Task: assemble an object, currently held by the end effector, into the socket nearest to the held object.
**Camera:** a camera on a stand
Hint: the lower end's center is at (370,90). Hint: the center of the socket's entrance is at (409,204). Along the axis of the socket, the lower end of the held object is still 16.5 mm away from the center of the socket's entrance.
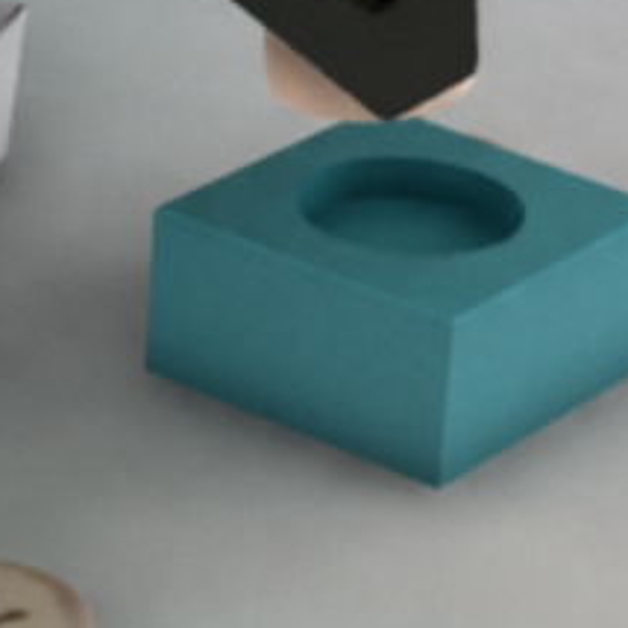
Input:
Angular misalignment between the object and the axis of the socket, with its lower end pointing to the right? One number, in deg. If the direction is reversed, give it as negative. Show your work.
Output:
Lower end at (370,90)
10 mm back along its center line: (368,15)
If it were straight, that would be at (376,17)
The difference has a component of 8.8 px to the left
At about 7.94 px/mm, that's 8.8 / 7.94 = 1.1 mm
Its top leans asin(1.1 / 10) = 6° that way, so its lower end points to the right
So: +6

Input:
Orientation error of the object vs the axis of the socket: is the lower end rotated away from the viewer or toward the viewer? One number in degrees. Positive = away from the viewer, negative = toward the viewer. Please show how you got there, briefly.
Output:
If it were straight, the object would be seen about 67° from end-on
It's seen about 70° from end-on
Its top leans 70 - 67 = 3° away from the viewer, so its lower end points toward the viewer
So: -3

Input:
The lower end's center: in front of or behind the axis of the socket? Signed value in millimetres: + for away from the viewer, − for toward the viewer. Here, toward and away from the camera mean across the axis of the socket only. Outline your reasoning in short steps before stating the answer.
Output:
Lower end at (370,90), socket at (409,204)
Gap along the axis ≈ 16.5 mm
Pushed straight in, it lands at (361,207)
Its miss has a component of 7.2 px toward the viewer
Scale that way ≈ 3.2 px/mm
Offset = 7.2 / 3.2 = 2.2 mm
So: -2.2

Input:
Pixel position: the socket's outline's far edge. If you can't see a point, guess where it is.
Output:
(413,157)

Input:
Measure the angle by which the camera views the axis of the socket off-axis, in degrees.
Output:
66

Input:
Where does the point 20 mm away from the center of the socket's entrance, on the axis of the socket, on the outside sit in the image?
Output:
(422,62)

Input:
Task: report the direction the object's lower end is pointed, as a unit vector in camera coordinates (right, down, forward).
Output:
[0.01, 0.92, 0.39]

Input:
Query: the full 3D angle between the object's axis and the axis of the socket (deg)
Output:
7
